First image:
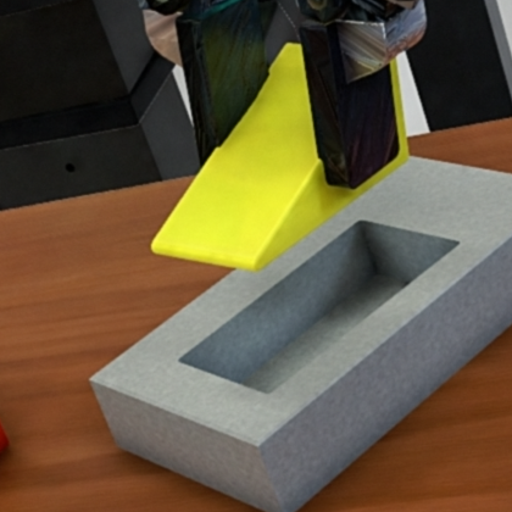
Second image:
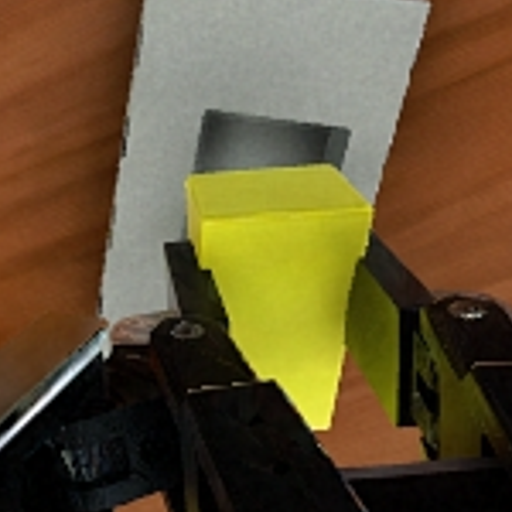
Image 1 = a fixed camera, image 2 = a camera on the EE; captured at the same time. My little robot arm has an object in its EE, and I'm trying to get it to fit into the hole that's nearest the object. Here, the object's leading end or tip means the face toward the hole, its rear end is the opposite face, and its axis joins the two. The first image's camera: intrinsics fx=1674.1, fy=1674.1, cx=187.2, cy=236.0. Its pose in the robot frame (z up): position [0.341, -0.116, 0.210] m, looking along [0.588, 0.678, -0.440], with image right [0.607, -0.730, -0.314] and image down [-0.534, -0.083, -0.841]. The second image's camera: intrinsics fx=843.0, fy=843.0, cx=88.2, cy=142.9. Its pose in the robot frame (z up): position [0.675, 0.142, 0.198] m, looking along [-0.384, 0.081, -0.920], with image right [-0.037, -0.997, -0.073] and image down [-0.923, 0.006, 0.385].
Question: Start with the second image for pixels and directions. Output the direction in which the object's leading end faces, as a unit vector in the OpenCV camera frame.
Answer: [0.00, -0.26, 0.96]
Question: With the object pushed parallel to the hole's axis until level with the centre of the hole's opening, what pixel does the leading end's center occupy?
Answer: (248, 242)
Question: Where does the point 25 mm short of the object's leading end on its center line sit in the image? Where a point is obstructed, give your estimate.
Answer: (288, 364)
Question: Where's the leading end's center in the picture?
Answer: (261, 302)
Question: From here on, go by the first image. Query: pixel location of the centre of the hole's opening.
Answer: (319, 301)
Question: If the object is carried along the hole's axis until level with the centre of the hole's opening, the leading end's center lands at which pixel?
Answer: (317, 301)
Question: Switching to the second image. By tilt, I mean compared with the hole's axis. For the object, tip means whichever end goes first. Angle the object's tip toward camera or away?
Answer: toward
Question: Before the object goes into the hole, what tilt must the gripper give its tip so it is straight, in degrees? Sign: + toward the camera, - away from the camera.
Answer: +6°
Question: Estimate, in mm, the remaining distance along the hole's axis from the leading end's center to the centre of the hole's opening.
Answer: 26 mm
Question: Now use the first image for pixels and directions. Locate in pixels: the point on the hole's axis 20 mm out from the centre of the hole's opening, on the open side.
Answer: (294, 227)
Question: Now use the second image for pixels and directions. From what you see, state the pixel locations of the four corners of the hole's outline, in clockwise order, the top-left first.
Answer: (204, 108), (351, 128), (291, 358), (161, 340)
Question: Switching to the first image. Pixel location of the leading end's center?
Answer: (284, 206)
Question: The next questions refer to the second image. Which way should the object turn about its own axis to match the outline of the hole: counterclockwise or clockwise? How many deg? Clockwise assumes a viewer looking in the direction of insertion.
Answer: clockwise, 11°
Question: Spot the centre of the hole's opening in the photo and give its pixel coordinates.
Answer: (250, 241)
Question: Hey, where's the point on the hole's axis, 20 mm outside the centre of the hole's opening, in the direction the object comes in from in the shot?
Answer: (260, 286)
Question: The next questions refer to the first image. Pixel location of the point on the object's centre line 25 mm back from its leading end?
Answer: (266, 101)
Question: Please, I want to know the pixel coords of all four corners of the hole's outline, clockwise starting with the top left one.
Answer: (175, 361), (360, 219), (461, 241), (271, 395)
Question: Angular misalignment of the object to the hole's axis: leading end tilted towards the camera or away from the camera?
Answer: towards
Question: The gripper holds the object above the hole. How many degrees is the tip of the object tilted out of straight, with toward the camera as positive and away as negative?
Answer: +2°
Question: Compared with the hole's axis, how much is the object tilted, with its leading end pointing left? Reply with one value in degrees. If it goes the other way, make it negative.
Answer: 8
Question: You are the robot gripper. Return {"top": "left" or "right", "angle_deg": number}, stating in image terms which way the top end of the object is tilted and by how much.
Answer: {"top": "right", "angle_deg": 8}
